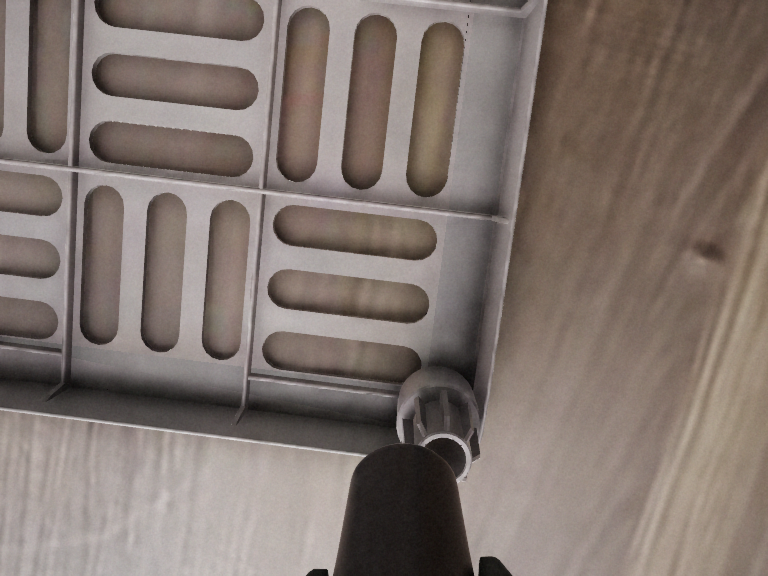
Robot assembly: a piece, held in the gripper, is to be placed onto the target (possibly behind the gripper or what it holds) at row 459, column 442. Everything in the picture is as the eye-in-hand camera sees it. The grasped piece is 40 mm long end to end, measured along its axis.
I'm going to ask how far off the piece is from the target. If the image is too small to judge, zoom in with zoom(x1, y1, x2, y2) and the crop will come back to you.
zoom(280, 316, 540, 576)
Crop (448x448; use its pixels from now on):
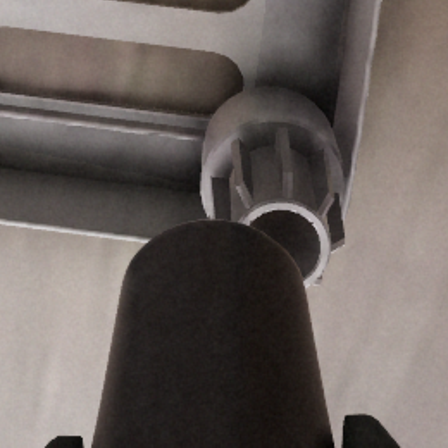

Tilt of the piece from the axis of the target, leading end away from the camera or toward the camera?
Toward

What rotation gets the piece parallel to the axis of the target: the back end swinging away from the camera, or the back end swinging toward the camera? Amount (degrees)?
Toward, 13 degrees

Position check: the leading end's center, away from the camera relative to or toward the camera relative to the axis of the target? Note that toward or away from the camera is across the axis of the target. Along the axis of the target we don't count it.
Toward

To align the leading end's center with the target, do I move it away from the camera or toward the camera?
Away

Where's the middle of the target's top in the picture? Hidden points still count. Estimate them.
[280, 247]

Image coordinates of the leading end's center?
[213, 289]

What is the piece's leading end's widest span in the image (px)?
182 px

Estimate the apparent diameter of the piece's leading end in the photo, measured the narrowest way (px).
147 px

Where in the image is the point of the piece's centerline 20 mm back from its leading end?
[212, 417]

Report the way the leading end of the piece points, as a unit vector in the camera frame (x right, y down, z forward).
[0.03, -0.36, 0.93]

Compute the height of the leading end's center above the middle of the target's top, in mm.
18.8 mm

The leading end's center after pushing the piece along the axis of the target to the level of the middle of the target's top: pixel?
[213, 227]
